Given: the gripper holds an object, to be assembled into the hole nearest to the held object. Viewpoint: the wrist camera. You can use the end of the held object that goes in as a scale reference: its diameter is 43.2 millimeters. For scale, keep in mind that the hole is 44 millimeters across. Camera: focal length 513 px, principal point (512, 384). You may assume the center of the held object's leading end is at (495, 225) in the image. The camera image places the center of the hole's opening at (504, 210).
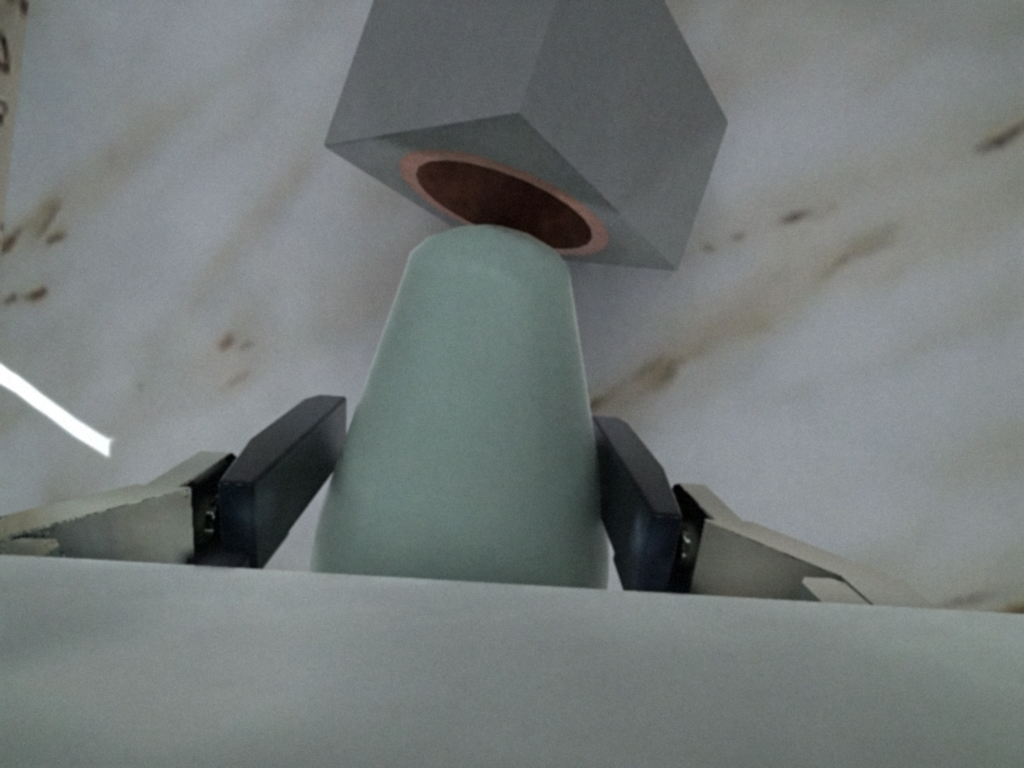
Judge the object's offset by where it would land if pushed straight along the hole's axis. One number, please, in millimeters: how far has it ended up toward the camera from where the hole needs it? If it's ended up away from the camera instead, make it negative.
+14.0 mm

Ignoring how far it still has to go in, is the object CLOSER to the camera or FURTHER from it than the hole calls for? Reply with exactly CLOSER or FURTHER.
CLOSER

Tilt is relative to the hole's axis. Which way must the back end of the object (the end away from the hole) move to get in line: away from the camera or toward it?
Toward it

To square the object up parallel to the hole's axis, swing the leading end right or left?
right

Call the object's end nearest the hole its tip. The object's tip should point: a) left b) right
b
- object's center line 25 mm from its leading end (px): (483, 340)
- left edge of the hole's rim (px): (415, 176)
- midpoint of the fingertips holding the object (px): (474, 438)
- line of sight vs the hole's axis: 72°
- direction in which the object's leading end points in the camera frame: [0.11, -0.96, -0.25]
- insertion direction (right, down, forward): [0.32, -0.95, 0.01]
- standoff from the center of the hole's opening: 8.2 mm
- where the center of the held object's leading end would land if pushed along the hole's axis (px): (507, 189)
